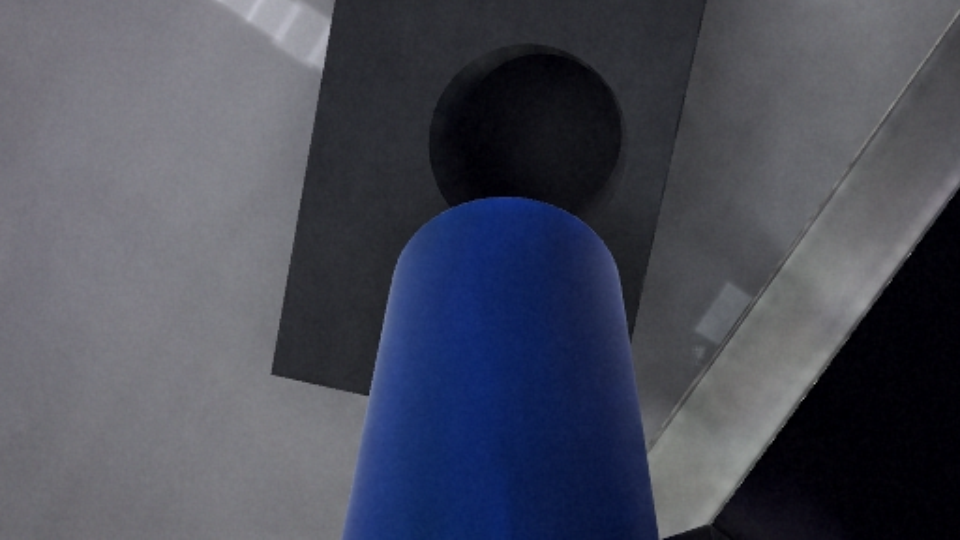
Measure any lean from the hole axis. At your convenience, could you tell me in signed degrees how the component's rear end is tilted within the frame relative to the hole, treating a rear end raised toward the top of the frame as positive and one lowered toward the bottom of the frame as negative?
-23.7°
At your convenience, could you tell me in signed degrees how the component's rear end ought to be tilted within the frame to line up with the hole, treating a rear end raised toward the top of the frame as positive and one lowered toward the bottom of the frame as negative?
+23.7°
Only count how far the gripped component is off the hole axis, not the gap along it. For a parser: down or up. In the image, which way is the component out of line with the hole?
down
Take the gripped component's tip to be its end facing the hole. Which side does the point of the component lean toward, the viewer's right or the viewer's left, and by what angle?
The viewer's left, 4.2°
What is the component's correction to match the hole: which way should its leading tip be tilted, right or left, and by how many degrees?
Right, 4.2 degrees
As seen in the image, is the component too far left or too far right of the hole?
Too far left
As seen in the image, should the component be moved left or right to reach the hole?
Right
